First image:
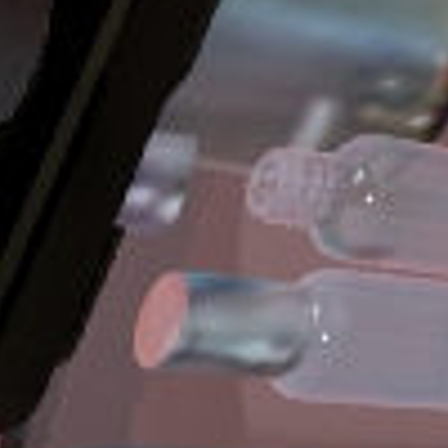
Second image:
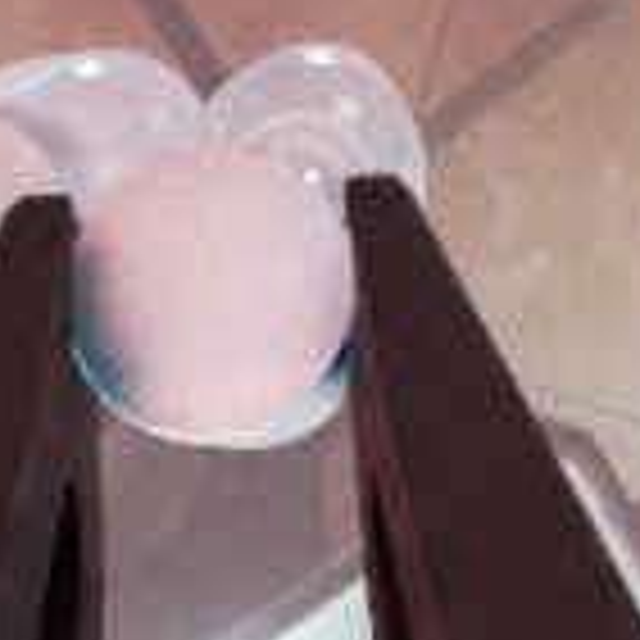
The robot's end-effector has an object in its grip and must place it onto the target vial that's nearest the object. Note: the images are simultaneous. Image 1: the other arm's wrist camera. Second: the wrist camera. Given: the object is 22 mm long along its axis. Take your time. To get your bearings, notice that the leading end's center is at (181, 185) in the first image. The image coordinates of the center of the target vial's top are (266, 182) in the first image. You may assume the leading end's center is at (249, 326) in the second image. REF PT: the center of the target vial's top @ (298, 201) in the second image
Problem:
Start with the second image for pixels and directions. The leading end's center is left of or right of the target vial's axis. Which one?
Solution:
Left

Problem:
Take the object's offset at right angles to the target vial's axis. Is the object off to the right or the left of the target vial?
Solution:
It's off to the left.

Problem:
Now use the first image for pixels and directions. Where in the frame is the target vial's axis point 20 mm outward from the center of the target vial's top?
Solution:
(150, 163)

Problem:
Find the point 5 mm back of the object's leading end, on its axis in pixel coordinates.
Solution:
(148, 181)

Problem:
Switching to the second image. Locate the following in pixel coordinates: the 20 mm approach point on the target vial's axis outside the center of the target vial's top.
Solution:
(286, 246)

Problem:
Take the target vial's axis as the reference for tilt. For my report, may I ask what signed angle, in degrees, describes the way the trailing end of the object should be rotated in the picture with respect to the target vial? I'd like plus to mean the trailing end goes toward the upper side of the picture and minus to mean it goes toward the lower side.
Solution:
-20°

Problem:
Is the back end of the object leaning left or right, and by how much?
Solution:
Left, 2°

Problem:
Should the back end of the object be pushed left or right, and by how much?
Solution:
Right, 2°

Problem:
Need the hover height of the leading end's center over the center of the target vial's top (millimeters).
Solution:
16.9 mm

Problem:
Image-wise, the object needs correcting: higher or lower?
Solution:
Higher

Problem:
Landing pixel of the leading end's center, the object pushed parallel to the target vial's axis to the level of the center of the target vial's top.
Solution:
(265, 277)

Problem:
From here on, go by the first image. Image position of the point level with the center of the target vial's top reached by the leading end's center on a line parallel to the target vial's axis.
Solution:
(279, 200)

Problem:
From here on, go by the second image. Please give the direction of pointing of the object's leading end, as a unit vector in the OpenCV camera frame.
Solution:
[0.09, 0.31, 0.95]

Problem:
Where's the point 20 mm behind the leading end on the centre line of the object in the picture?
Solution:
(211, 289)

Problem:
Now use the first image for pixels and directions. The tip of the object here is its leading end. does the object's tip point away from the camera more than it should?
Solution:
no

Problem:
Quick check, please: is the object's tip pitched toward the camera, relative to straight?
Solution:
Yes
